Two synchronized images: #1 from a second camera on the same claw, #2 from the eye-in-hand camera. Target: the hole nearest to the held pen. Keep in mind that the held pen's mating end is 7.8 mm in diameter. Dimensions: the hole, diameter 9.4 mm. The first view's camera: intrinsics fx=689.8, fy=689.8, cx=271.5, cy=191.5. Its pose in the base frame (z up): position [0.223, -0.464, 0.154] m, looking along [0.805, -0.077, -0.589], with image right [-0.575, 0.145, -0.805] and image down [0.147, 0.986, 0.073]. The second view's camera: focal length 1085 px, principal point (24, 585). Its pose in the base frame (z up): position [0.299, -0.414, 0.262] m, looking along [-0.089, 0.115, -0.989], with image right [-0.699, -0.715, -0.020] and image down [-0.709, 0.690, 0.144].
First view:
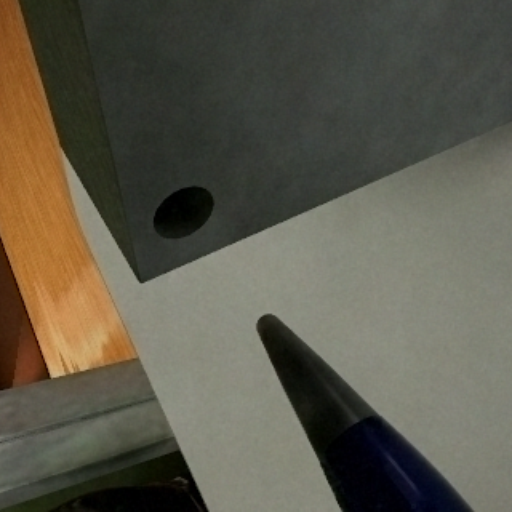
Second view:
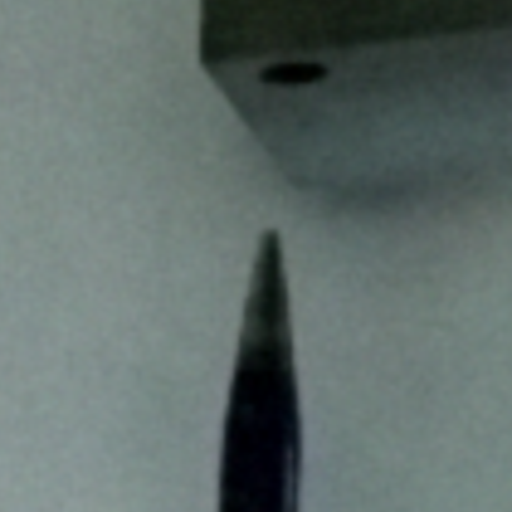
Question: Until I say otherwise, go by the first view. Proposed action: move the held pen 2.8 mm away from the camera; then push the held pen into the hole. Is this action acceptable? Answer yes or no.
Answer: No. That move goes the wrong way. Move the held pen 2.8 mm towards the camera. Then push it straight in.
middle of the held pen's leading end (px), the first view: (264, 320)
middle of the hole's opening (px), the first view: (184, 213)
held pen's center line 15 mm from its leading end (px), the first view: (332, 413)
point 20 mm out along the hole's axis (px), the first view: (254, 312)
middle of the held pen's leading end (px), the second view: (269, 231)
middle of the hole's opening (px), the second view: (292, 74)
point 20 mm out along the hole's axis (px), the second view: (286, 228)
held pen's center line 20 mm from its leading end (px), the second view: (263, 377)
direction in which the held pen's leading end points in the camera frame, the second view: [0.01, -0.99, -0.16]
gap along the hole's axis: 20.0 mm
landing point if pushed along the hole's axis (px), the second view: (275, 79)
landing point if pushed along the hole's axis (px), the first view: (194, 222)
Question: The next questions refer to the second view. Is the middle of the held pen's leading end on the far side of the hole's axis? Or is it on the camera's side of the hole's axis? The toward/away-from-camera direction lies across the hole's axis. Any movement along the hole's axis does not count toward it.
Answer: far side
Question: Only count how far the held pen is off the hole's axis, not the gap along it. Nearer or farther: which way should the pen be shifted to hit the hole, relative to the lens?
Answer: Nearer
